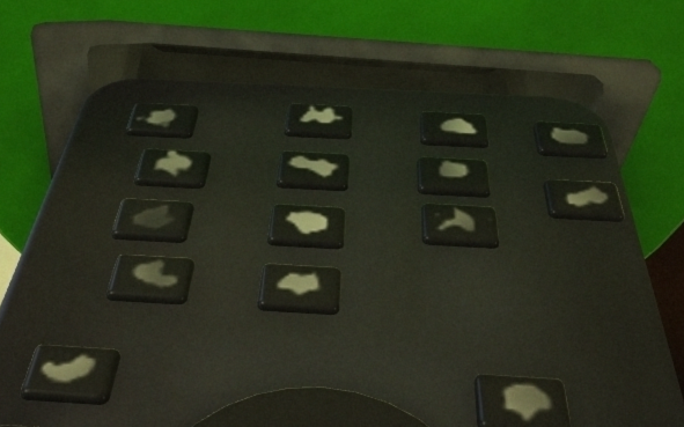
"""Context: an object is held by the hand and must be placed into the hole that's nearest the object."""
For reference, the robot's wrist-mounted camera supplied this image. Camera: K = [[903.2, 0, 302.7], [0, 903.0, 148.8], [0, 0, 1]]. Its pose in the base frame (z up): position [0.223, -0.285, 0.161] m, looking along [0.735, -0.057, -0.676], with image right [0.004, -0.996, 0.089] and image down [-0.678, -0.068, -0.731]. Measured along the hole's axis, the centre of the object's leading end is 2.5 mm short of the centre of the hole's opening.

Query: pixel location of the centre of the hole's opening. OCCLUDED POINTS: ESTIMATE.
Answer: (338, 143)

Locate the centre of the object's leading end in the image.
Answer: (341, 156)

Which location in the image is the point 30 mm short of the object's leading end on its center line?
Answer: (327, 364)

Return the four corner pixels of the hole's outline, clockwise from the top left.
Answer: (85, 38), (610, 76), (547, 230), (101, 202)

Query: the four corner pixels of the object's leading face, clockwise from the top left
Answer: (109, 71), (585, 93), (548, 232), (134, 209)

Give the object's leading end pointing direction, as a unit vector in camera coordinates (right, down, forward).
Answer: [0.07, -0.66, 0.74]

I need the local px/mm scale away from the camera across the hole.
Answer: 6.0

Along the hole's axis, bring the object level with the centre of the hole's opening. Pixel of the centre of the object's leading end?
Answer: (340, 142)

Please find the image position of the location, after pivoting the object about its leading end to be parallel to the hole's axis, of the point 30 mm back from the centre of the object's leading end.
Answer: (349, 368)

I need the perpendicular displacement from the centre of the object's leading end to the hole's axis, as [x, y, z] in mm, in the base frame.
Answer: [0.0, 0.2, -0.3]

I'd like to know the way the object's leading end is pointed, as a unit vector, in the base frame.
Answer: [1.00, -0.07, -0.01]

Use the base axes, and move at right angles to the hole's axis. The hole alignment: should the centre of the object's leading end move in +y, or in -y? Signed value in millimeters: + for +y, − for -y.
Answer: 0.2

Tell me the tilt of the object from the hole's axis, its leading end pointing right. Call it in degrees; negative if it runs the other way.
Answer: 4

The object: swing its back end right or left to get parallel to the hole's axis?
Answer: Right

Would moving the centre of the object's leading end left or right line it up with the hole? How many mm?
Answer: Left, 0.2 mm

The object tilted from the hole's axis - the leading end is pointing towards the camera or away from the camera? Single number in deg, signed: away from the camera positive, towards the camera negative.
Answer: 1

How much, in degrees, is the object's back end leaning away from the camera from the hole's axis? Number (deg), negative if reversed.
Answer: -1

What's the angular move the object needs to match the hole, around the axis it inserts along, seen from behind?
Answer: 5 degrees clockwise

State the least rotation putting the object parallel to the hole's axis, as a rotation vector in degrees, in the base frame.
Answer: [0, -1, 4]

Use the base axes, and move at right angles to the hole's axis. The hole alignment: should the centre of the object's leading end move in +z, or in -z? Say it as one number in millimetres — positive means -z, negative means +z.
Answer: 0.3

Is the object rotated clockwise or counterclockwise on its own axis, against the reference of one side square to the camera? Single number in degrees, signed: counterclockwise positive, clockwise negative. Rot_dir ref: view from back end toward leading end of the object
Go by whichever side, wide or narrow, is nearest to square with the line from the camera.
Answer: 1
